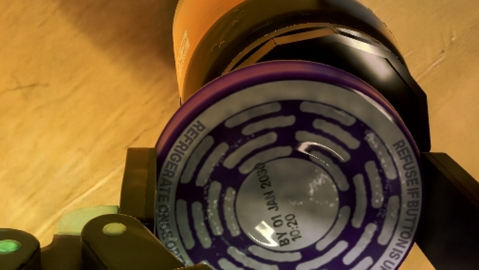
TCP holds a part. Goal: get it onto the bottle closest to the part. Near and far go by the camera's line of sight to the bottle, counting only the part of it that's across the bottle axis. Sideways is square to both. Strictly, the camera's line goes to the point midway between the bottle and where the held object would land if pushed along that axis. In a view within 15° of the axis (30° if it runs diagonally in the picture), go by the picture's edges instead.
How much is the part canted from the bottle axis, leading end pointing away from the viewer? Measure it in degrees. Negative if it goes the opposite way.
1
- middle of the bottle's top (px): (321,142)
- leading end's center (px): (281,189)
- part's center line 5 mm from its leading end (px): (284,199)
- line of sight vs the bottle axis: 28°
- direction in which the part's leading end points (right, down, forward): [0.00, -0.28, 0.96]

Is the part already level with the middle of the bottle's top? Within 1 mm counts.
no
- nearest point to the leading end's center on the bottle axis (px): (337,168)
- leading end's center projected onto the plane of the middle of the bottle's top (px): (269,161)
